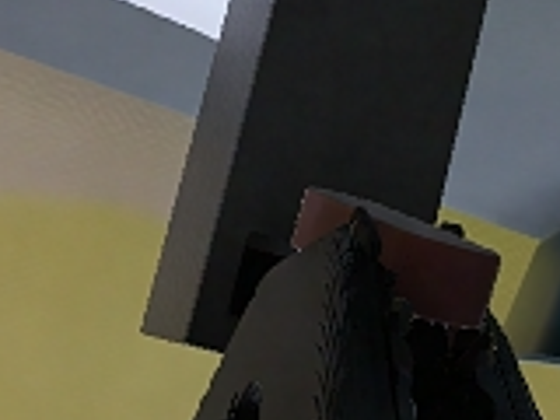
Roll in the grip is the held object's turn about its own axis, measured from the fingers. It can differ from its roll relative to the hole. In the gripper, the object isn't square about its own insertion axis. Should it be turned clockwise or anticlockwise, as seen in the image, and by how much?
clockwise, 7.5°
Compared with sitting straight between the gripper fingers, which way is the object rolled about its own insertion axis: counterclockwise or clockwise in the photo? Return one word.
counterclockwise
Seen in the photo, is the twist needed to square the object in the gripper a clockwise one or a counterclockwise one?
It's a clockwise twist.
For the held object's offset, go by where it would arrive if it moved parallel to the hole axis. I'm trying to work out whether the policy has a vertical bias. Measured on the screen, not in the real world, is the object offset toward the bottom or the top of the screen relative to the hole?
Top
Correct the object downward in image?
Yes
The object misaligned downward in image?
No
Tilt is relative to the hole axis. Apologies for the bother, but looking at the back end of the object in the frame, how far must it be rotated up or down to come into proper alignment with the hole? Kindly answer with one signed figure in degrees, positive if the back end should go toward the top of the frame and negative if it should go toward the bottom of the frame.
+12.7°
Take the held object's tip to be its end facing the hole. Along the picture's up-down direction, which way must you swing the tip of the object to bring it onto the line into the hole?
Downward
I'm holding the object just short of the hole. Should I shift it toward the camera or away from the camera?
I should shift it away from the camera.
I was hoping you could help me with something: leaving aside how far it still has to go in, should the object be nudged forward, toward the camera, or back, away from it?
back
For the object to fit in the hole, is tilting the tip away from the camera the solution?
No
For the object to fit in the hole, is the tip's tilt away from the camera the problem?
Yes
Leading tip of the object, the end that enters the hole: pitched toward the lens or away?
Away
